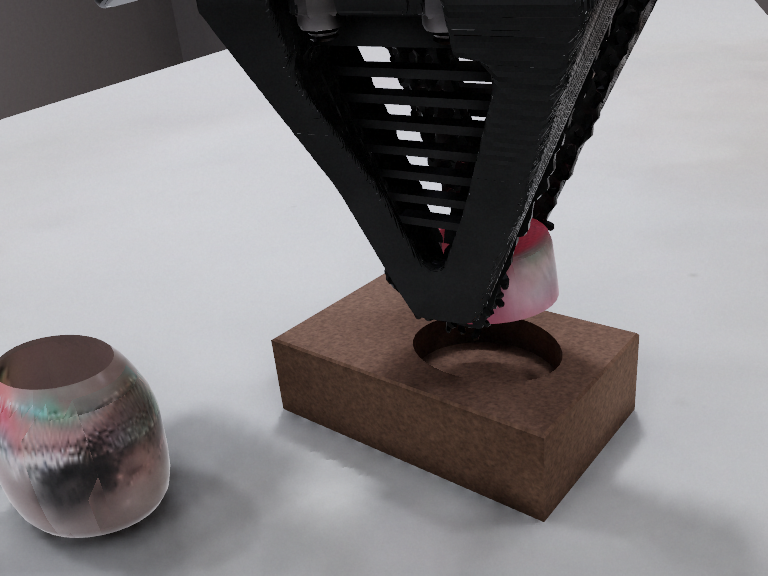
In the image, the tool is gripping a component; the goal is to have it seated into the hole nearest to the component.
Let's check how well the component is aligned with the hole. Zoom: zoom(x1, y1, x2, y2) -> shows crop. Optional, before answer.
zoom(280, 200, 580, 500)
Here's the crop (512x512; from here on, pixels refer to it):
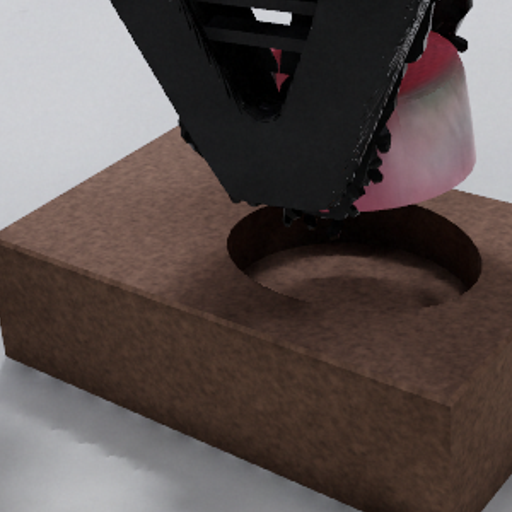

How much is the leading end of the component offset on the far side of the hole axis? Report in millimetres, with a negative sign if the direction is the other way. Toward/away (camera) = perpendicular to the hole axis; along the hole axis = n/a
0.4

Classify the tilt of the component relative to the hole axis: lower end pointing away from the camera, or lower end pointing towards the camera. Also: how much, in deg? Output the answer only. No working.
1.4° away

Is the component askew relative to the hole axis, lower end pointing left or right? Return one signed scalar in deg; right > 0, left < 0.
7.6

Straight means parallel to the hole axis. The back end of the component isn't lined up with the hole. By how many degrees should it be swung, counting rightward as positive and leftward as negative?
+7.6°

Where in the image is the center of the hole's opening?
(354, 247)

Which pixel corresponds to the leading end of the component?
(350, 156)

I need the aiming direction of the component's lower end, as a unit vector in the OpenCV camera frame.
[0.22, 0.88, 0.42]

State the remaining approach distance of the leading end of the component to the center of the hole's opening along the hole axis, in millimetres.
13.5 mm

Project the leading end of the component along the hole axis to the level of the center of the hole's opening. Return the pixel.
(353, 245)

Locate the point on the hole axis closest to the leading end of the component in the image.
(350, 157)
